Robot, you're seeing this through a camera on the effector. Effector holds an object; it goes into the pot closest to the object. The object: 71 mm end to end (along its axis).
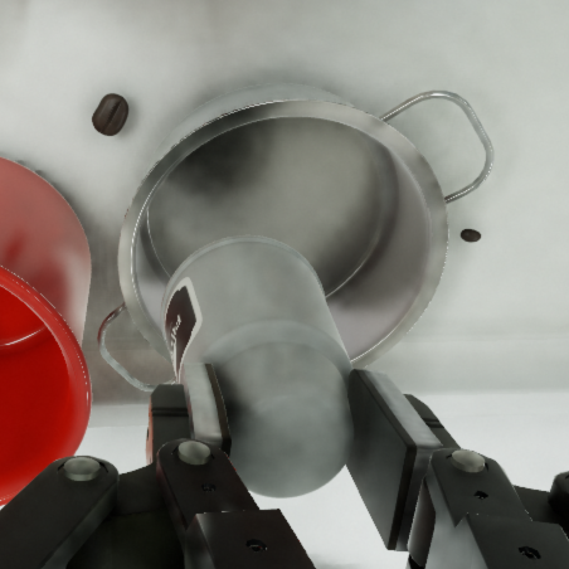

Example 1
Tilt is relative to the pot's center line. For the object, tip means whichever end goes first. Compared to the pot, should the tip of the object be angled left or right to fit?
Right.
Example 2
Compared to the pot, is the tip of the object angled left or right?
Left.
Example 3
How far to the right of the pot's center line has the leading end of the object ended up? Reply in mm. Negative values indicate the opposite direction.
-14.5
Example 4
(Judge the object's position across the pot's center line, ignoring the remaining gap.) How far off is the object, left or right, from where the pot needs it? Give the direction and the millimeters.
14.5 mm left
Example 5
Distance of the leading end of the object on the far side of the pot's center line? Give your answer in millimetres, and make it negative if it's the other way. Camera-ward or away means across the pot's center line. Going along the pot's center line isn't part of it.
2.8
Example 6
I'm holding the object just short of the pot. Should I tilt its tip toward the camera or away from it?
Toward the camera.
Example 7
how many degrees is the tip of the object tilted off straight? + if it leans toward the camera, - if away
-8°
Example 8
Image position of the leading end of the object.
(242, 313)
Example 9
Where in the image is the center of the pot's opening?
(281, 264)
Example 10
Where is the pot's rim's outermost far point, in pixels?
(307, 380)
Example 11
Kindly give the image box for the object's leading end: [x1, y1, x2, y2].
[160, 234, 323, 384]
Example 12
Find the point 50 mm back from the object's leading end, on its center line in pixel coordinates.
(271, 399)
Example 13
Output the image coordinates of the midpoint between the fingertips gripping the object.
(273, 406)
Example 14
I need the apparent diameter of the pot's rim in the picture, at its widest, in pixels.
307 px
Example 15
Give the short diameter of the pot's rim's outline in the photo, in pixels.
263 px
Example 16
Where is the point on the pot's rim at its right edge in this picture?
(434, 224)
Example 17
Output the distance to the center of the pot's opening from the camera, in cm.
23.4 cm
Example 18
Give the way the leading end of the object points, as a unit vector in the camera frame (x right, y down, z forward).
[-0.03, -0.42, 0.91]
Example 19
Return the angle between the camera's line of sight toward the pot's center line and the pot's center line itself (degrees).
29°
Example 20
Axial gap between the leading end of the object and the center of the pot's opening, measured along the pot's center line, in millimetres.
17.0 mm
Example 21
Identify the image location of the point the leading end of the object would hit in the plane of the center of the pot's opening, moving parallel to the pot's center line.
(236, 284)
